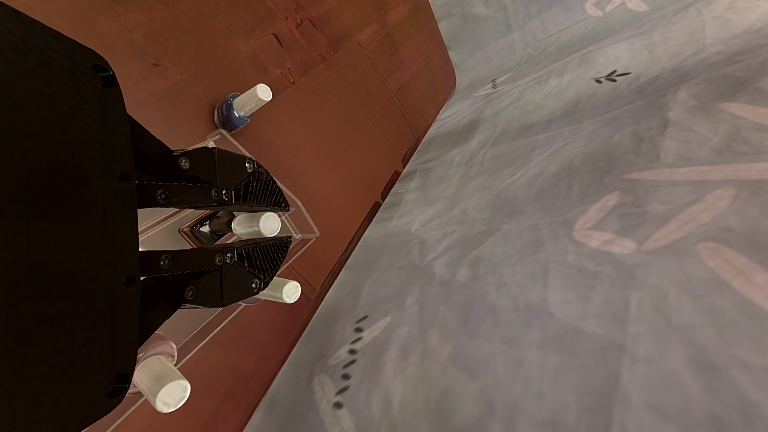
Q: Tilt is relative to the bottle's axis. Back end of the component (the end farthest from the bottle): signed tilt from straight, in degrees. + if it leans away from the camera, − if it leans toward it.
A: 5°

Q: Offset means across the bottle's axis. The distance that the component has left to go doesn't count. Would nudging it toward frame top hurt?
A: No

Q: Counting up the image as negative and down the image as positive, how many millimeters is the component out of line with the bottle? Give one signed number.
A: +2 mm

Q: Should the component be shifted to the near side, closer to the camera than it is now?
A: No
